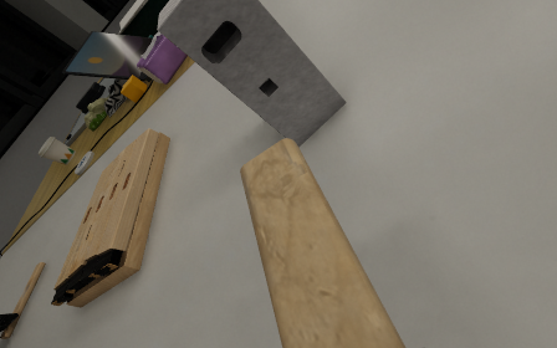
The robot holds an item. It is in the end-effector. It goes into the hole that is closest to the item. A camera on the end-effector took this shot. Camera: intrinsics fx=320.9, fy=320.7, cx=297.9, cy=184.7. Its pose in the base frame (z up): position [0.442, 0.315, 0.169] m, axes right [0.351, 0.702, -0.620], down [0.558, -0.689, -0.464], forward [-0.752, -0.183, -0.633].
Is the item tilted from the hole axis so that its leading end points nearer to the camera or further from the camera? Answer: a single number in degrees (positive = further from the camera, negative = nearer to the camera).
1
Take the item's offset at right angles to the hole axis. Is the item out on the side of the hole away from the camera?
Yes
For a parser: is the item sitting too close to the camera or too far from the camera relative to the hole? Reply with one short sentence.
It is too far from the camera.
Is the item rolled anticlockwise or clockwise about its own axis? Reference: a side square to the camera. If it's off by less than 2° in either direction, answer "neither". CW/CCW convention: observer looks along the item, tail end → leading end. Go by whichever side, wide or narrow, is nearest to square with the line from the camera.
anticlockwise
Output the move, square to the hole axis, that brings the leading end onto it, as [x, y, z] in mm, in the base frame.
[0.2, 2.9, 6.0]
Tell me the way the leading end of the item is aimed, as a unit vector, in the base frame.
[-1.00, 0.09, -0.02]
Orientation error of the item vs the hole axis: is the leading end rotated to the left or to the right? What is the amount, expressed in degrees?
right, 1°
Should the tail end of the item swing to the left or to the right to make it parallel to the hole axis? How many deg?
right, 1°
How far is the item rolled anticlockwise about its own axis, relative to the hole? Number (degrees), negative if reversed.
-12
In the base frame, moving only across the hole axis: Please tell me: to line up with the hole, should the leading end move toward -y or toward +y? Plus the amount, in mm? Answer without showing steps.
+y, 2.9 mm
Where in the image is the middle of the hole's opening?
[221, 43]
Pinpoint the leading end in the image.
[269, 159]
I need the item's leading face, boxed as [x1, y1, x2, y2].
[239, 136, 298, 181]
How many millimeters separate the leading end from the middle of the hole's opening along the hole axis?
Can't tell exactly from this far: probably 113 to 138 mm. A closer look would help.
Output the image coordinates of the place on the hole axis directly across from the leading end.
[263, 146]
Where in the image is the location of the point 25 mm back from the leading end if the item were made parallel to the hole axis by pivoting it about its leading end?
[286, 202]
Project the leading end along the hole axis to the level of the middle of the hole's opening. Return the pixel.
[225, 52]
